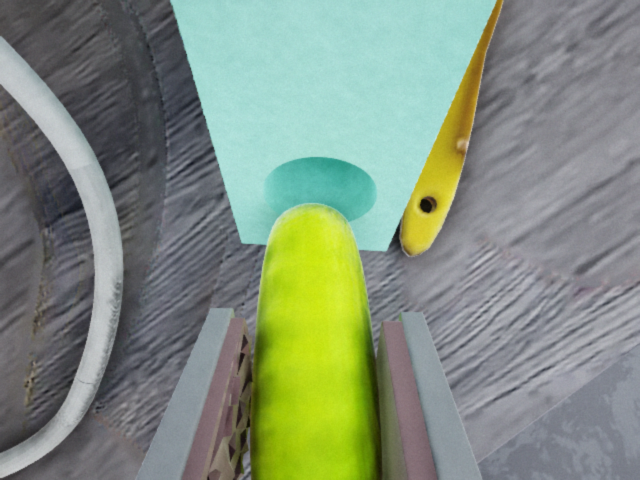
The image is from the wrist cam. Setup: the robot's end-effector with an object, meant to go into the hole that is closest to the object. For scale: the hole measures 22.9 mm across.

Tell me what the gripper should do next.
Swing the object's back end 4° left, pivoting on its leading end. Shift the object 2 mm right and 6 mm to the near side. Then slide it straight in.
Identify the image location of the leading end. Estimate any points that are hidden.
x=311, y=215
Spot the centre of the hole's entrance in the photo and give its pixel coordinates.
x=319, y=196
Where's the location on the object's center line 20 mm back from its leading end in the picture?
x=313, y=304
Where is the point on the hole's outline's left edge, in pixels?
x=262, y=192
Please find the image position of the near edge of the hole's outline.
x=322, y=157
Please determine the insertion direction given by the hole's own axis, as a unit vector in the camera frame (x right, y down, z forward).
[0.04, -0.87, 0.49]
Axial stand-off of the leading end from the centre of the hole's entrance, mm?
1 mm
